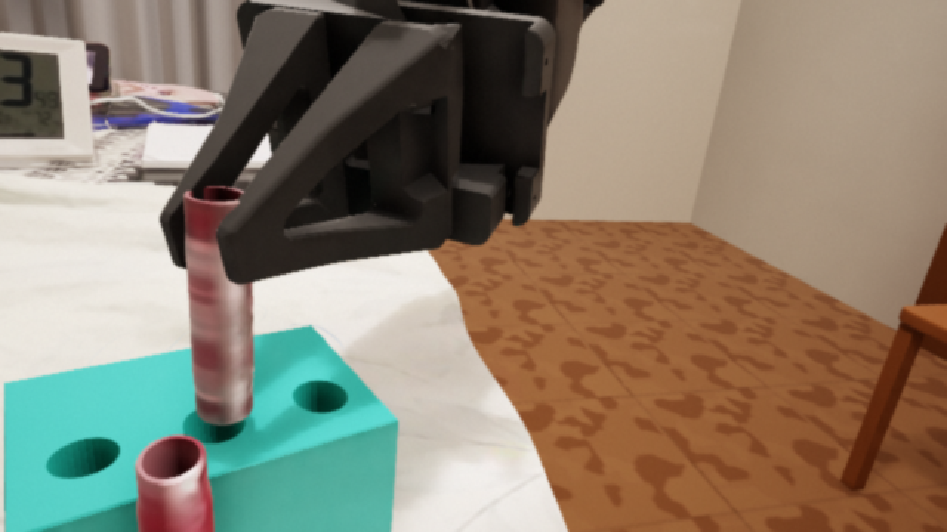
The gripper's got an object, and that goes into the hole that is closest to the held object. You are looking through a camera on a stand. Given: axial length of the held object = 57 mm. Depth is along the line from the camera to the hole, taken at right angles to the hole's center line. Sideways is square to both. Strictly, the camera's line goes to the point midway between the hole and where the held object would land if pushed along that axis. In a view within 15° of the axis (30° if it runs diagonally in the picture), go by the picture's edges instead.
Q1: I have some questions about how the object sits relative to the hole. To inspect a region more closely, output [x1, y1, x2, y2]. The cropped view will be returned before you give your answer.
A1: [70, 190, 340, 460]
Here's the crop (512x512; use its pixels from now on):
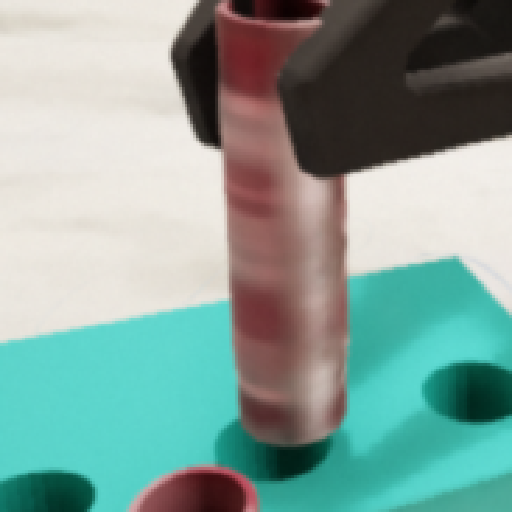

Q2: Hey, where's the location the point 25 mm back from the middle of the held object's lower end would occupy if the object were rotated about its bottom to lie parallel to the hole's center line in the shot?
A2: (284, 248)

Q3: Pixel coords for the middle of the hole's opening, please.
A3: (274, 443)

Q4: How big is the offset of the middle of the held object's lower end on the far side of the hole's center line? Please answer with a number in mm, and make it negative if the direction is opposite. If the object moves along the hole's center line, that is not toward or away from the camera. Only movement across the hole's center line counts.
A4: 0

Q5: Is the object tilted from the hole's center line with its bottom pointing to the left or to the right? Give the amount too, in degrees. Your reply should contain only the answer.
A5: 1° left

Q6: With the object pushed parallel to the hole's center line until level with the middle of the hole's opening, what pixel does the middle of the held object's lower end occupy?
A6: (294, 440)

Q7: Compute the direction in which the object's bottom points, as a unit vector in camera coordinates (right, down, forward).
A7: [-0.12, 0.92, 0.36]

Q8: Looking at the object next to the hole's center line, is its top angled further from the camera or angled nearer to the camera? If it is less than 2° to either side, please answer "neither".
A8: neither
